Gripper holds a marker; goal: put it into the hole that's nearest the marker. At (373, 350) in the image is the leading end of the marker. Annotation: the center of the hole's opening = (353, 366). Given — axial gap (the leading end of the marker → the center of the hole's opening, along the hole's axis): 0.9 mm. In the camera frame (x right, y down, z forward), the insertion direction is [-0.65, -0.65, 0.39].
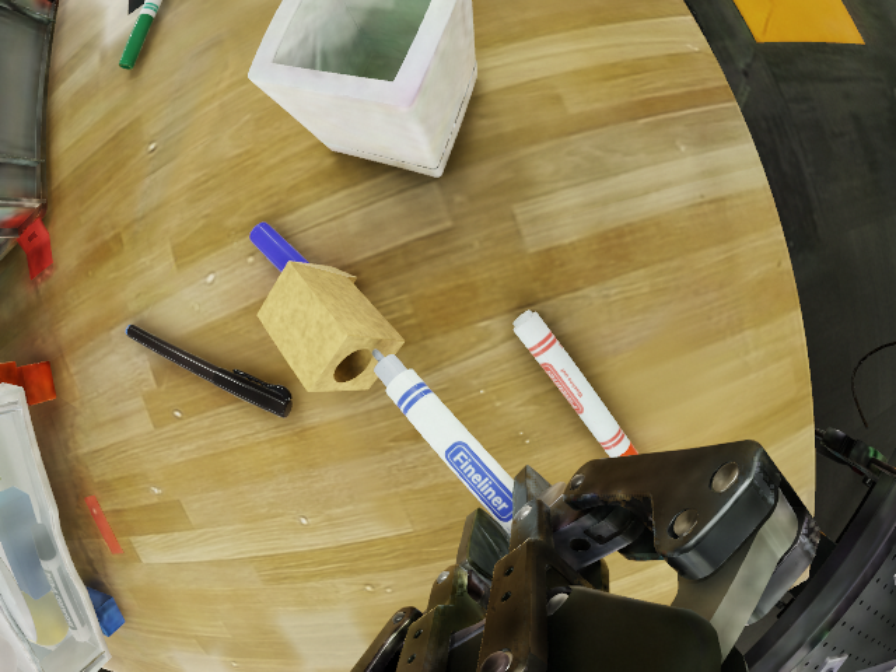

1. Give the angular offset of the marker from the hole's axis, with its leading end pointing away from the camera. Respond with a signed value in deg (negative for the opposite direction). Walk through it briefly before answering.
If it were straight, the marker would be seen about 62° from end-on
It's seen about 65° from end-on
Its tail end leans 65 - 62 = 3° farther from the camera, so its leading end points closer to the camera
Answer: -3
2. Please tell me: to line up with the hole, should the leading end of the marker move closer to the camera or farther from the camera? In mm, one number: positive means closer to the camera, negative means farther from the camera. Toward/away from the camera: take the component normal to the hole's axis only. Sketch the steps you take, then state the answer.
Leading end at (373, 350), hole at (353, 366)
Gap along the axis ≈ 0.9 mm
Pushed straight in, it lands at (372, 348)
Its miss has a component of 1.2 px closer to the camera
Scale that way ≈ 1.15 px/mm
Offset = 1.2 / 1.15 = 1.0 mm
Answer: -1.0
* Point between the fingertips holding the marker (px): (519, 508)
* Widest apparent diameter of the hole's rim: 46 px
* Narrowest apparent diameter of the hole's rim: 22 px
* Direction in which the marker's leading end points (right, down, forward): [-0.65, -0.68, 0.33]
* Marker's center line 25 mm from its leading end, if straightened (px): (410, 393)
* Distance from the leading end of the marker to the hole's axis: 10.8 mm
